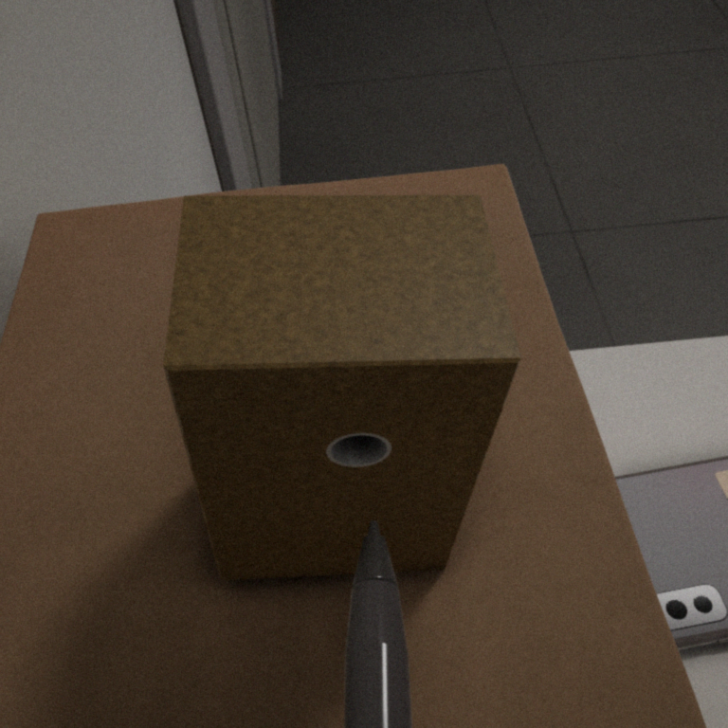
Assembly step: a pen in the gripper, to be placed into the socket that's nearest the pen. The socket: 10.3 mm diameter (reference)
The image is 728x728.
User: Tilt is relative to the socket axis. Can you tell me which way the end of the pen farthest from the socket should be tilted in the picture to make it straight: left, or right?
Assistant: Right
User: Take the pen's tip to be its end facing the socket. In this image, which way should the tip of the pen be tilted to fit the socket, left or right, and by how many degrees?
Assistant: Left, 3 degrees
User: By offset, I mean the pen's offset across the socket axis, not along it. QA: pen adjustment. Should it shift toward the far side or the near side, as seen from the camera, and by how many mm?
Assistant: Far side, 4.4 mm
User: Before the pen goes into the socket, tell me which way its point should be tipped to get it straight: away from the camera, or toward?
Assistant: Toward
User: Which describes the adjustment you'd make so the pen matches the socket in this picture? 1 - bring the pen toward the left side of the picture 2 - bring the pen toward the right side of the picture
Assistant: 1
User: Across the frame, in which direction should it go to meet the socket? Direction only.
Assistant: left
